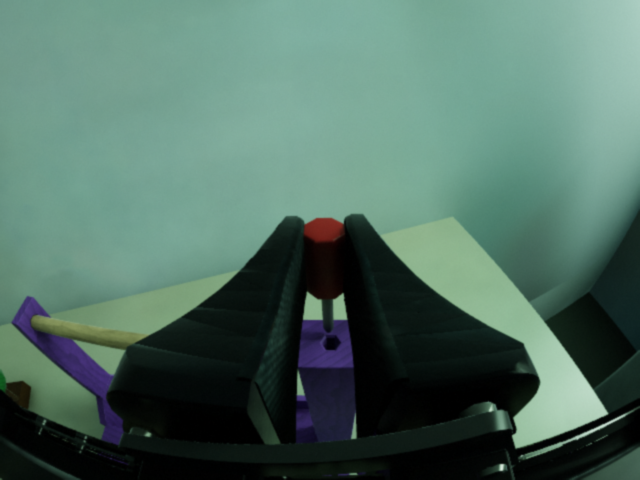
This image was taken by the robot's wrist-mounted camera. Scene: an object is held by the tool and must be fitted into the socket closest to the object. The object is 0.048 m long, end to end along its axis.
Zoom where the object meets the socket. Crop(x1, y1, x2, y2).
crop(260, 270, 370, 380)
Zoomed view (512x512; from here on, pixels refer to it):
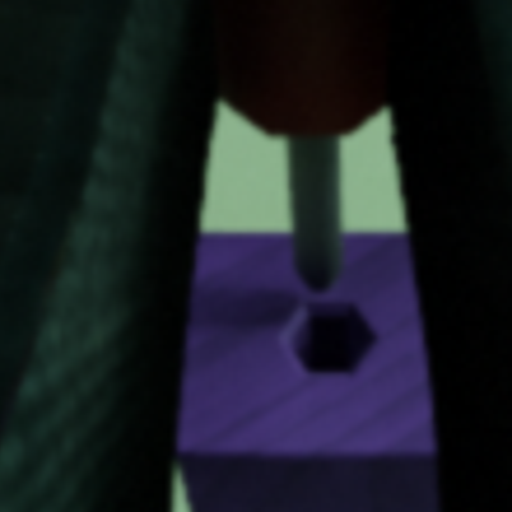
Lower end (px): (319, 284)
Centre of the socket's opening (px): (326, 338)
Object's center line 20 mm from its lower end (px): (312, 119)
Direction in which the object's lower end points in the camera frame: [0.05, 0.81, 0.58]
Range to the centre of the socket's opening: 12.4 cm
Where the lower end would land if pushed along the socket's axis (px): (320, 295)
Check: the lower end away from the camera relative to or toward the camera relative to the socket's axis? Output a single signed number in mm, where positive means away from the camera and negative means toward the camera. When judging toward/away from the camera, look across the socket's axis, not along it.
+4.2
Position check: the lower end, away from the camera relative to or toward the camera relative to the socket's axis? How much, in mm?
Away, 4.2 mm
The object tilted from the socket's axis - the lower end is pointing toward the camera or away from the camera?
Toward
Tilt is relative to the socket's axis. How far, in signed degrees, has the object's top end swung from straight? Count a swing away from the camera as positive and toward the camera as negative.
+6°
